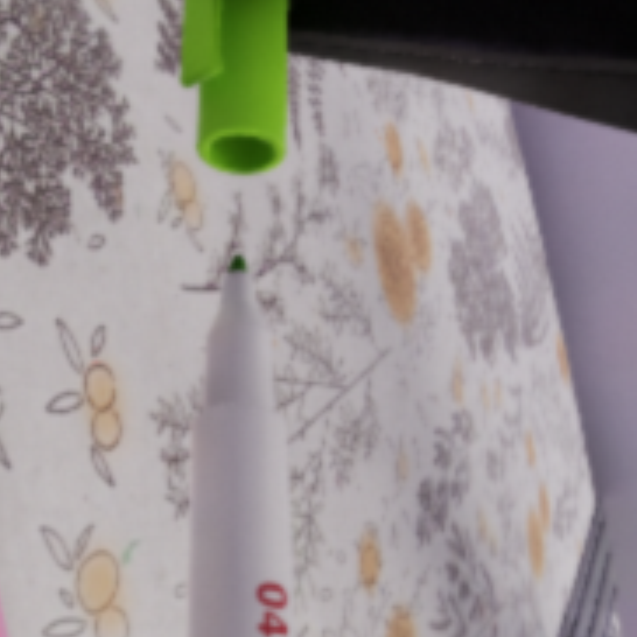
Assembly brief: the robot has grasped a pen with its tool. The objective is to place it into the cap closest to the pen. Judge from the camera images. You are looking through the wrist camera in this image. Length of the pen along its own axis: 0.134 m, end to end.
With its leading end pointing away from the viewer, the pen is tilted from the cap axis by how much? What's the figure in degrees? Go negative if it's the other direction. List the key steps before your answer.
If it were straight, the pen would be seen about 66° from end-on
It's seen about 53° from end-on
Its back end leans 66 - 53 = 13° toward the viewer, so its leading end points away from the viewer
=> 13
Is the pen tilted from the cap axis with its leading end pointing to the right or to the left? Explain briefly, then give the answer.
Leading end at (237, 255)
30 mm back along its center line: (239, 477)
If it were straight, that would be at (230, 493)
The difference has a component of 8.2 px to the right
At about 9.45 px/mm, that's 8.2 / 9.45 = 0.9 mm
Its back end leans asin(0.9 / 30) = 2° that way, so its leading end points to the left
=> Left
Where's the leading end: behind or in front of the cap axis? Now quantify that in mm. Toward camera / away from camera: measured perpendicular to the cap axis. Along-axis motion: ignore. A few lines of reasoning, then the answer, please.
Leading end at (237, 255), cap at (241, 152)
Gap along the axis ≈ 11.4 mm
Pushed straight in, it lands at (240, 175)
Its miss has a component of 23.0 px away from the viewer
Scale that way ≈ 3.9 px/mm
Offset = 23.0 / 3.9 = 5.9 mm
=> Behind, 5.9 mm
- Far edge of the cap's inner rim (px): (240, 169)
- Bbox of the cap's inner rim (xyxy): [207, 135, 275, 169]
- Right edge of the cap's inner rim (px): (275, 153)
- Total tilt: 13°
